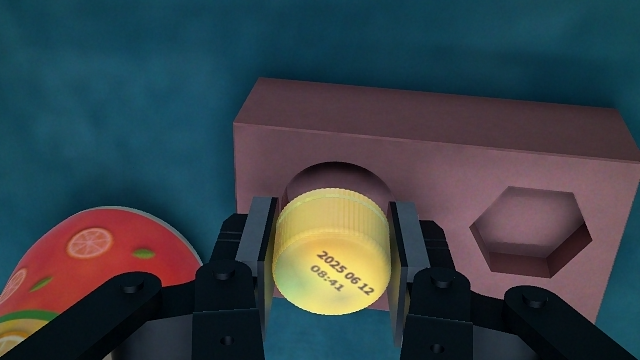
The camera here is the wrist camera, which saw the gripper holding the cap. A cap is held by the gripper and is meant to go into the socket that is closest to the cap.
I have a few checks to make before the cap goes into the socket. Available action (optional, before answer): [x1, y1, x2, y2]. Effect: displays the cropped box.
[210, 30, 490, 310]
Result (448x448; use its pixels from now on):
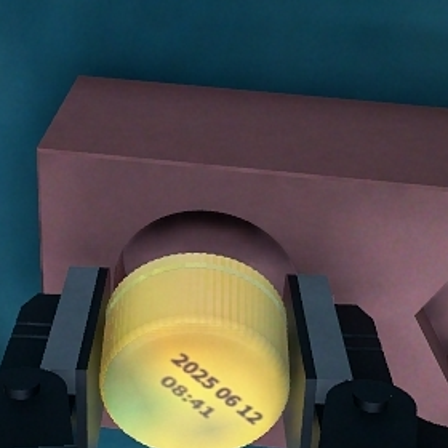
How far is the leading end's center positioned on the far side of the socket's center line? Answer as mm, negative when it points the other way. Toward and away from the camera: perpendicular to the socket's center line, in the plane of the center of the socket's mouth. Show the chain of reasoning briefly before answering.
Leading end at (195, 324), socket at (206, 293)
Gap along the axis ≈ 16.3 mm
Pushed straight in, it lands at (207, 273)
Its miss has a component of 19.4 px toward the camera
Scale that way ≈ 4.59 px/mm
Offset = 19.4 / 4.59 = 4.2 mm
So: -4.2
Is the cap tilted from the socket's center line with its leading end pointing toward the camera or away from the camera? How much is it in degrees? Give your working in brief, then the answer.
If it were straight, the cap would be seen about 36° from end-on
It's seen about 41° from end-on
Its back end leans 41 - 36 = 5° away from the camera, so its leading end points toward the camera
So: toward, 5°
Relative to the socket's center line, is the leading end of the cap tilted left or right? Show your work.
Leading end at (195, 324)
10 mm back along its center line: (194, 365)
If it were straight, that would be at (187, 359)
The difference has a component of 8.0 px right
At about 6.21 px/mm, that's 8.0 / 6.21 = 1.3 mm
Its back end leans asin(1.3 / 10) = 7° that way, so its leading end points left
So: left
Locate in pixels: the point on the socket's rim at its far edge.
(189, 366)
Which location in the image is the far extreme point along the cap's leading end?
(180, 389)
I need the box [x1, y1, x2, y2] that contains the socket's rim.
[113, 210, 300, 368]
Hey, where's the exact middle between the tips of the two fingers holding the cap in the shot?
(195, 337)
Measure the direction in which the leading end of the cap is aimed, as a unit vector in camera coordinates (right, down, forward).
[0.03, -0.59, 0.80]
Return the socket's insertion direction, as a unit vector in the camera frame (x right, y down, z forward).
[0.14, -0.50, 0.85]
